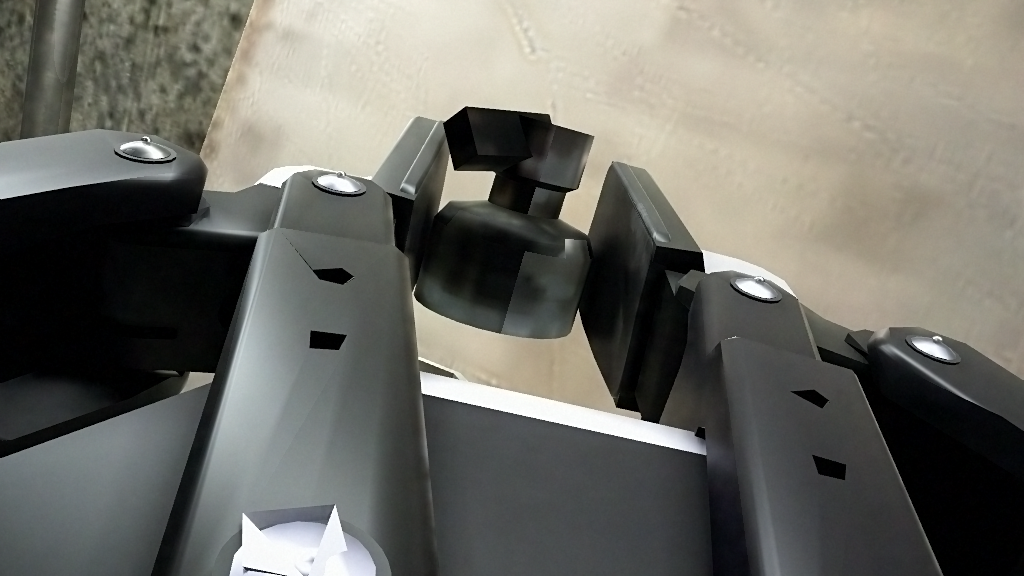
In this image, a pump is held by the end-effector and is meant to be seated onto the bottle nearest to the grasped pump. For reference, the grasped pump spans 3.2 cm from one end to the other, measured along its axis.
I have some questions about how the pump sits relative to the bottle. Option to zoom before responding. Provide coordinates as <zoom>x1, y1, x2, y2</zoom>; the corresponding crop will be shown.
<zoom>240, 30, 740, 530</zoom>
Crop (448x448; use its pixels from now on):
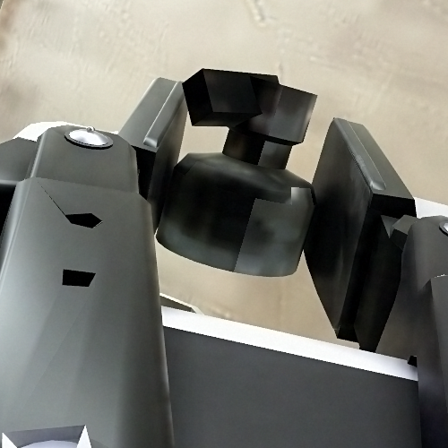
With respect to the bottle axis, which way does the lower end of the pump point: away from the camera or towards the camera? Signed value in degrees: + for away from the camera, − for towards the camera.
-1
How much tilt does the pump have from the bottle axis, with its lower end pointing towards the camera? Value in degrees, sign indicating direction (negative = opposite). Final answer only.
1
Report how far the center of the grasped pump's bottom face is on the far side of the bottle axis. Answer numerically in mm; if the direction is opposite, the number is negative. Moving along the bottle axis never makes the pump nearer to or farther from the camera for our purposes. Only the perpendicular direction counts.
0
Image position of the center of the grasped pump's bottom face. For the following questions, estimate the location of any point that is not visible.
x=226, y=254
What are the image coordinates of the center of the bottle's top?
x=158, y=310
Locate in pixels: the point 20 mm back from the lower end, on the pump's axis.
x=259, y=143
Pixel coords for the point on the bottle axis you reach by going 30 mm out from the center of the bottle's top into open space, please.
x=203, y=146
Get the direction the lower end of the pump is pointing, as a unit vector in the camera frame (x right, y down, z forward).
[-0.28, 0.94, 0.18]
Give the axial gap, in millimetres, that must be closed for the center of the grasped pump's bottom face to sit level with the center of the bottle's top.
13 mm
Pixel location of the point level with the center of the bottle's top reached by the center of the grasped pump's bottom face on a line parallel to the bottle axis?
x=206, y=323
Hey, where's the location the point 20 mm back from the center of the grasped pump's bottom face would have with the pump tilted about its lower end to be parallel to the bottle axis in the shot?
x=258, y=143
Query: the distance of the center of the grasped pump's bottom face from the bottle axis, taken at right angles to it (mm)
9
